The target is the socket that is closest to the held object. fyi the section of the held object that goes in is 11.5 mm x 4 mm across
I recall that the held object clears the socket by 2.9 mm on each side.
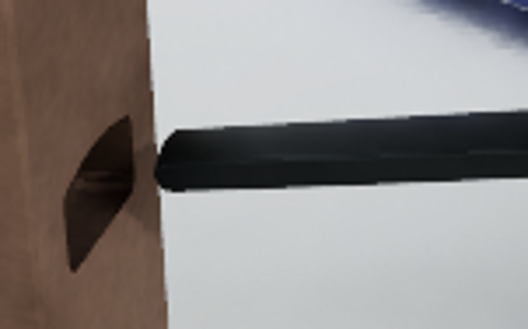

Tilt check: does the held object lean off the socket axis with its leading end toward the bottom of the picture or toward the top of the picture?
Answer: down
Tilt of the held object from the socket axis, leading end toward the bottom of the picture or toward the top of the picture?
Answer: down
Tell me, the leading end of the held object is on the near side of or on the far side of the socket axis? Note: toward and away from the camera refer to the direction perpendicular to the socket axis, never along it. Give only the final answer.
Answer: far side
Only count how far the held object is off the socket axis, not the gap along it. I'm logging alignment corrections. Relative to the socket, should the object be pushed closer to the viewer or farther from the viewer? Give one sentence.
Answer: It should be pushed closer to the viewer.
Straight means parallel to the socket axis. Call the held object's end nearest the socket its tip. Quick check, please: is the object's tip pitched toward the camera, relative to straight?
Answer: Yes
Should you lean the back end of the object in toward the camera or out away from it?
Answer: toward
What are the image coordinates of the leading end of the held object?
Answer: (158, 159)
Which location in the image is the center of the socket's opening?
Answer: (101, 185)
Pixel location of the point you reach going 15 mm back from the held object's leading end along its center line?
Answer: (314, 151)
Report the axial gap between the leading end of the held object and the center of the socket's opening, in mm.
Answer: 3.1
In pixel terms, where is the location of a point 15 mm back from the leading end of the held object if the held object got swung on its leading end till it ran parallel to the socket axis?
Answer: (310, 170)
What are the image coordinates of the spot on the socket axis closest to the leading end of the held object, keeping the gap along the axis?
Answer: (134, 188)
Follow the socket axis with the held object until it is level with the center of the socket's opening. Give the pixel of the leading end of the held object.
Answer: (126, 157)
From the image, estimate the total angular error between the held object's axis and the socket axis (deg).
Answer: 11.4
